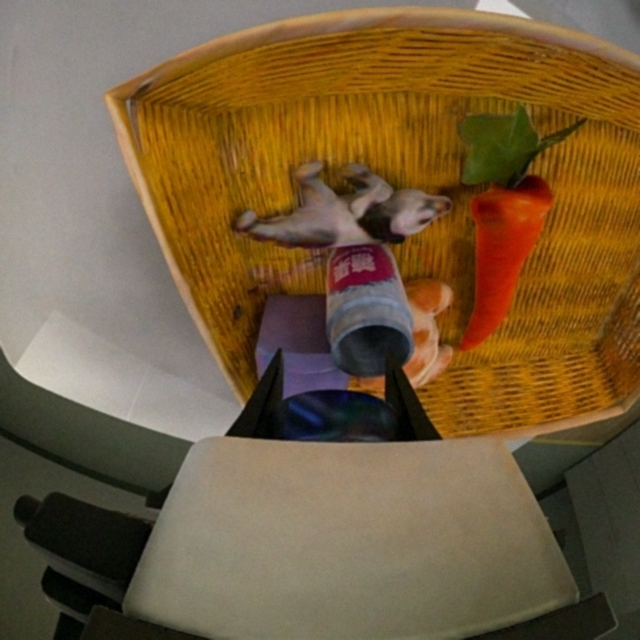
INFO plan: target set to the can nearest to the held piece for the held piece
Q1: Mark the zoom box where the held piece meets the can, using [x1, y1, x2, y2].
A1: [210, 220, 520, 530]
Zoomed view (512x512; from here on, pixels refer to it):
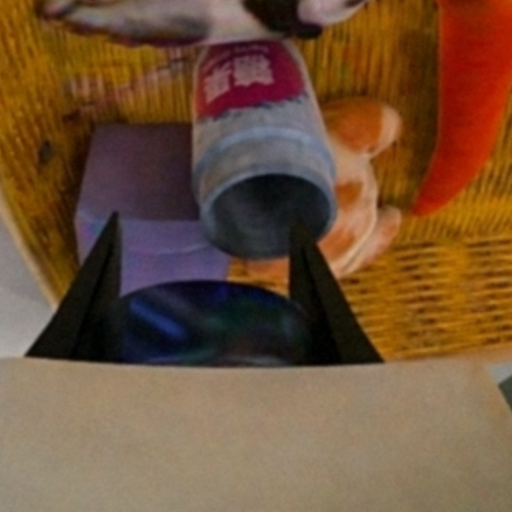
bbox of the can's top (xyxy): [200, 168, 337, 261]
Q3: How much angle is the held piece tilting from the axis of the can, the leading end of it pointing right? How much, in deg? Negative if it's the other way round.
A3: 1
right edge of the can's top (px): (338, 213)
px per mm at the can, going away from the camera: 2.3
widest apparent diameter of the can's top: 138 px
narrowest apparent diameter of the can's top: 92 px
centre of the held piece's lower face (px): (204, 331)
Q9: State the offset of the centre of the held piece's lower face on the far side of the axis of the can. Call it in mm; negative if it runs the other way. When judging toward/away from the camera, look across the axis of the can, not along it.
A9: -4.8
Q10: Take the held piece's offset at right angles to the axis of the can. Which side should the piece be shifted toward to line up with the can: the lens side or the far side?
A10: the far side
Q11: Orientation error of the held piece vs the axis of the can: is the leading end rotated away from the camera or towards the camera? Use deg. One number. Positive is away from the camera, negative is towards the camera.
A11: -4
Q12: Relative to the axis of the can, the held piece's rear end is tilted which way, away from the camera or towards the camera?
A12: away
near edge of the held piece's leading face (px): (194, 278)
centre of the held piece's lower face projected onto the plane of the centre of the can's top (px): (203, 212)
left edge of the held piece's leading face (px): (103, 332)
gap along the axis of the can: 38.6 mm
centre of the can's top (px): (269, 218)
